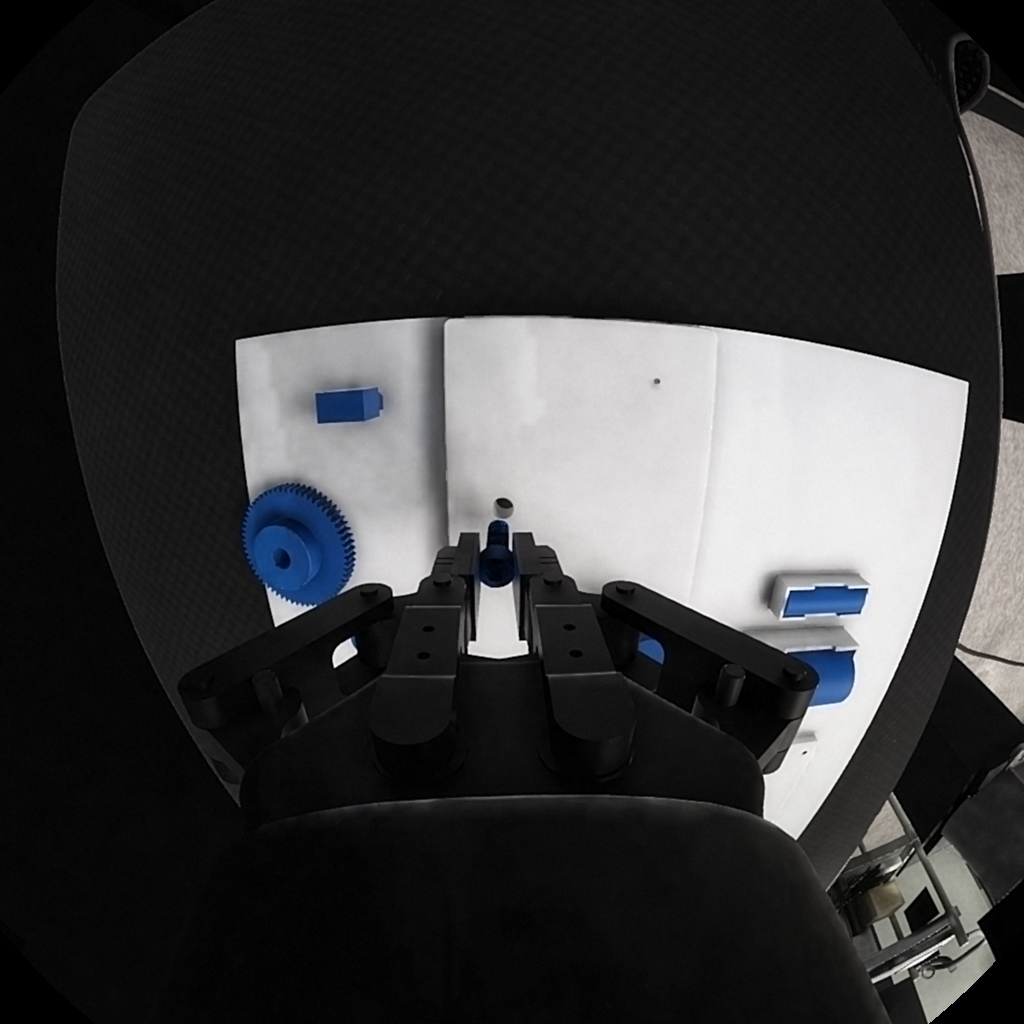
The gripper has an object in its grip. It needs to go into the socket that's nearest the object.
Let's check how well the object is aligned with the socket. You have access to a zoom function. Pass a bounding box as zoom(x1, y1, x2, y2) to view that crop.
zoom(440, 490, 540, 590)
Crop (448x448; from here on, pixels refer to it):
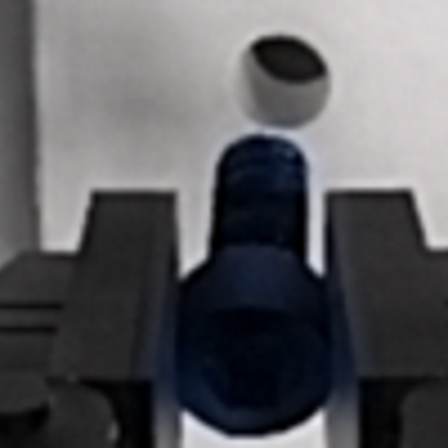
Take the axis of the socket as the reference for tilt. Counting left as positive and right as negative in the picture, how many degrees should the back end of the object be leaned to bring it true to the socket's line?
9°
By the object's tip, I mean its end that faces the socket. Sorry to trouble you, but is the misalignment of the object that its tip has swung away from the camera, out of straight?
No
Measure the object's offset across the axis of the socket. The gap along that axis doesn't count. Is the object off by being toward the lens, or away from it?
Away from the lens, 4.3 mm.
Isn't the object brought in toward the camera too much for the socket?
No
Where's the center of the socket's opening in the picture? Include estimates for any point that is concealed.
(279, 82)
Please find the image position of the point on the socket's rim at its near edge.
(296, 37)
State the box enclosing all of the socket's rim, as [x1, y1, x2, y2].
[229, 34, 328, 130]
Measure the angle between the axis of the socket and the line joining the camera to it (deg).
19 degrees
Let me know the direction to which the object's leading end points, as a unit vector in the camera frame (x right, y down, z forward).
[0.01, -0.50, 0.86]
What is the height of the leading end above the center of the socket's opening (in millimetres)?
11.0 mm
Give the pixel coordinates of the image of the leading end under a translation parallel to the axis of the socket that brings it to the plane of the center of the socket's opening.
(277, 130)
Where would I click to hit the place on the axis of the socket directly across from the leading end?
(264, 121)
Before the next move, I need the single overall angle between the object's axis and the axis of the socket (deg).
13 degrees
